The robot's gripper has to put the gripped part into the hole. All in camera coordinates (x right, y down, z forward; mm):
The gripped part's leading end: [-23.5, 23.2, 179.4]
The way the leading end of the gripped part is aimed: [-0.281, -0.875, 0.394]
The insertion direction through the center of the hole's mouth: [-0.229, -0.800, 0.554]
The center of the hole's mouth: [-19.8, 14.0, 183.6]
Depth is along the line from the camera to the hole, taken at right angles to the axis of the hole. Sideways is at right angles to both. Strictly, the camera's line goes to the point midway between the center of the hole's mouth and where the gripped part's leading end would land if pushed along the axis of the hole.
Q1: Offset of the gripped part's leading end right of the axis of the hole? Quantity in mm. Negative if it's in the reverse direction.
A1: -5.9
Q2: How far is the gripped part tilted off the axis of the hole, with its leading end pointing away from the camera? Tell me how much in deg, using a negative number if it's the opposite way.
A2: -10
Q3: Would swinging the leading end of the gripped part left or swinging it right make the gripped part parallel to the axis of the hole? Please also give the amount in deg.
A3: 3° right
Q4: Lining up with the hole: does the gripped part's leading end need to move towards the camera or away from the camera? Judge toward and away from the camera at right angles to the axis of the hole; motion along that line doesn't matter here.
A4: towards
